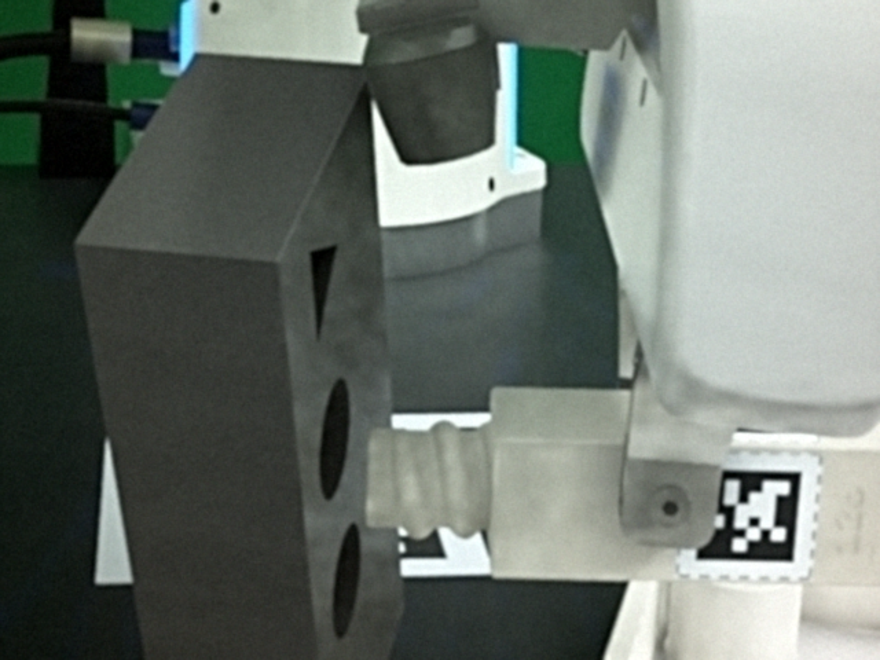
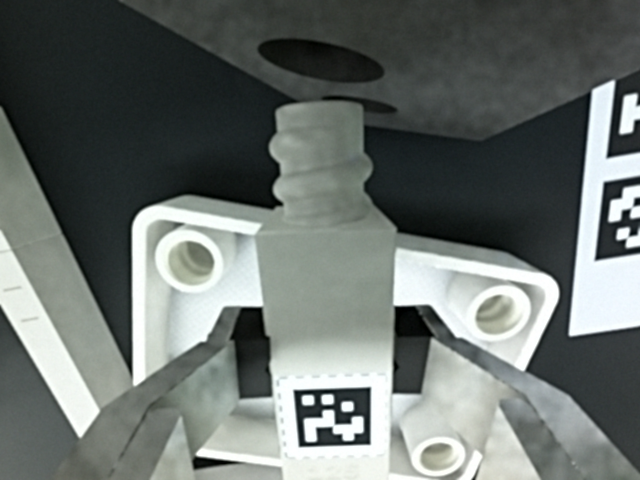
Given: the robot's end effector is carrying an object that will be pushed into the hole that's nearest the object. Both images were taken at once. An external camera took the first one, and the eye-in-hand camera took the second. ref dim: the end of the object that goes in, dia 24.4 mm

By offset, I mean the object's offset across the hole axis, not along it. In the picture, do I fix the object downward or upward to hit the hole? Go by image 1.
Fix it upward in the picture.
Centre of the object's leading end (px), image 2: [319, 108]
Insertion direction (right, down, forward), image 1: [-0.98, -0.09, 0.18]
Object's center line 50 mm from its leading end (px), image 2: [328, 301]
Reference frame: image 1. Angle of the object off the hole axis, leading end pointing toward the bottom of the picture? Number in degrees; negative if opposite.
5
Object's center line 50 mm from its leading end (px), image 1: [613, 483]
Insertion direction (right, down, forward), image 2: [0.16, -0.94, -0.29]
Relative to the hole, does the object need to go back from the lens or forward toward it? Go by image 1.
Forward toward the lens, 4 mm.
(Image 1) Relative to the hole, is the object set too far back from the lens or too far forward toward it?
Too far back from the lens, 4 mm.
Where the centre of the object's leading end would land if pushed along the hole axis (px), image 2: [324, 75]
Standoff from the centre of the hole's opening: 7 mm
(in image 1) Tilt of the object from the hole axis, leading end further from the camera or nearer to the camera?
Nearer
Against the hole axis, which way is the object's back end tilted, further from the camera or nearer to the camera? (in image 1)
Further
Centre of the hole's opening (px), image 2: [321, 64]
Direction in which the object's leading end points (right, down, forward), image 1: [-1.00, -0.03, -0.02]
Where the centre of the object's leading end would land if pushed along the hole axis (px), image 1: [335, 473]
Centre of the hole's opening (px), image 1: [335, 439]
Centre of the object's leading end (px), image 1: [368, 477]
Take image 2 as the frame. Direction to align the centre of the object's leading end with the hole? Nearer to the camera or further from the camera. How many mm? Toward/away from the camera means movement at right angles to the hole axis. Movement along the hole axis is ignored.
Nearer, 8 mm
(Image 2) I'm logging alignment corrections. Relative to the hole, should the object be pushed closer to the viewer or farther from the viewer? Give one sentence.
It should be pushed closer to the viewer.
